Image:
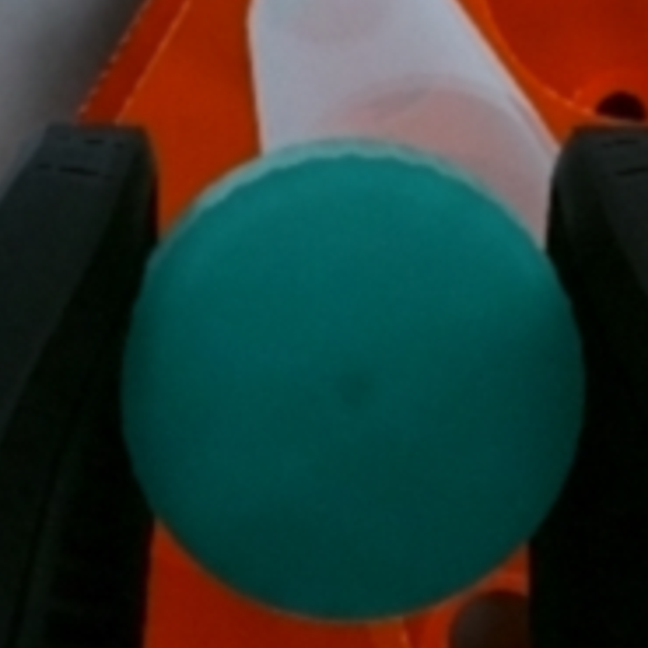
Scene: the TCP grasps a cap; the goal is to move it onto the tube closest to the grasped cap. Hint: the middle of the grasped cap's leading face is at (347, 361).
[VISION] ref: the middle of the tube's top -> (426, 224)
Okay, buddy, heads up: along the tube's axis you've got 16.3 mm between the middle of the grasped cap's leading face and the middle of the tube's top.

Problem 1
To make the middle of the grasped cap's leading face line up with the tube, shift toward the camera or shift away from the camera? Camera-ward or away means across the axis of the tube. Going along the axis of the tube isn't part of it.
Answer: toward
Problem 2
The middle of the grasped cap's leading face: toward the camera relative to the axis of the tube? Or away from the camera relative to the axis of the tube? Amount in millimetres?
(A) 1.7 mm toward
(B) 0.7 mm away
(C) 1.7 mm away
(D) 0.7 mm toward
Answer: B
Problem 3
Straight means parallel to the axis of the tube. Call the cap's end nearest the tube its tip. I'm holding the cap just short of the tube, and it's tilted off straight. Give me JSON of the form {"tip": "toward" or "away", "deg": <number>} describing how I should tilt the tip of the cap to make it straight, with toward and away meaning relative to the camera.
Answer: {"tip": "toward", "deg": 11}
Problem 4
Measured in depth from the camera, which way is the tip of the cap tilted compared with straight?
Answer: Away from the camera
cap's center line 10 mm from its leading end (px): (354, 388)
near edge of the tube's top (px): (384, 78)
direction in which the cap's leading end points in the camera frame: [-0.08, 0.05, 1.00]
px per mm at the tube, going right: 18.3
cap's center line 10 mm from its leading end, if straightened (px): (362, 433)
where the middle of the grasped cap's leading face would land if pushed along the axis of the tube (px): (328, 267)
